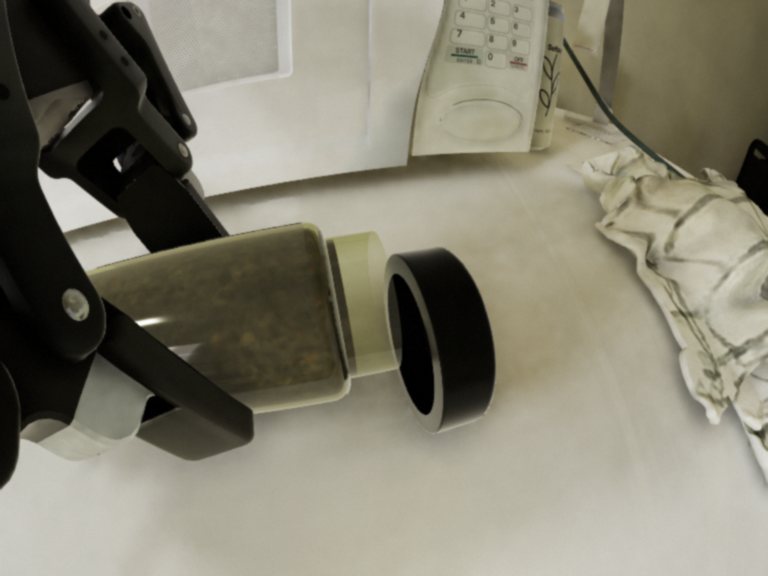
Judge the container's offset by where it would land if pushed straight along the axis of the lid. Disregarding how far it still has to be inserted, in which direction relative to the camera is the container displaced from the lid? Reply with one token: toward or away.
away
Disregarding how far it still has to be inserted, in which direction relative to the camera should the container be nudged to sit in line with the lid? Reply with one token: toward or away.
toward
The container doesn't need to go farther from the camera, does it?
No, it doesn't.
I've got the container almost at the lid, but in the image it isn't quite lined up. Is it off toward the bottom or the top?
top
